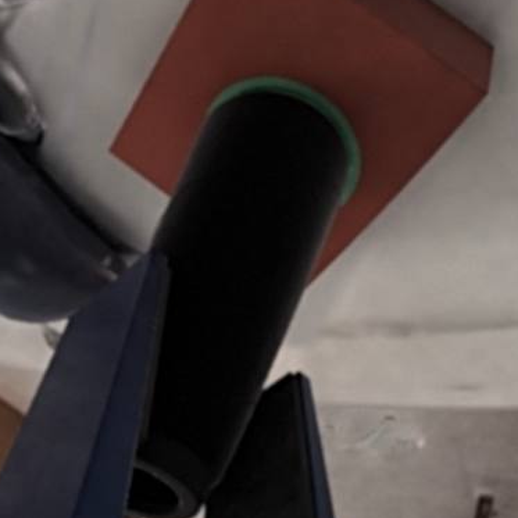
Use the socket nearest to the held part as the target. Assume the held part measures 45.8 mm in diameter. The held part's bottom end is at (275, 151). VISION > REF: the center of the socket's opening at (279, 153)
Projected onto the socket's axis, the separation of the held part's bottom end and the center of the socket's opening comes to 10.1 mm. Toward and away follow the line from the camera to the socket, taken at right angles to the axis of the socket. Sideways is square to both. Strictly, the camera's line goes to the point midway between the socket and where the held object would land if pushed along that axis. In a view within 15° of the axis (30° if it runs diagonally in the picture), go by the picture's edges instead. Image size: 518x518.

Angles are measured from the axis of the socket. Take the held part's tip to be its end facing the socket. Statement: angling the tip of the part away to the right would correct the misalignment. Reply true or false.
true
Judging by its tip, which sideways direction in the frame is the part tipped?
Left
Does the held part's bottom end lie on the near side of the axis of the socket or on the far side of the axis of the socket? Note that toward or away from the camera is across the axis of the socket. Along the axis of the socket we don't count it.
Near side
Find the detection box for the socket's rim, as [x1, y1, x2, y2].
[210, 85, 351, 215]
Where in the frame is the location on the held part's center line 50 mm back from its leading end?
(228, 265)
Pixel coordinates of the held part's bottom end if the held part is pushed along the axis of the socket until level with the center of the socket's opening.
(286, 134)
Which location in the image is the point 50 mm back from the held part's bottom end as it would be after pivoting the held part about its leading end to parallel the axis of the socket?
(207, 252)
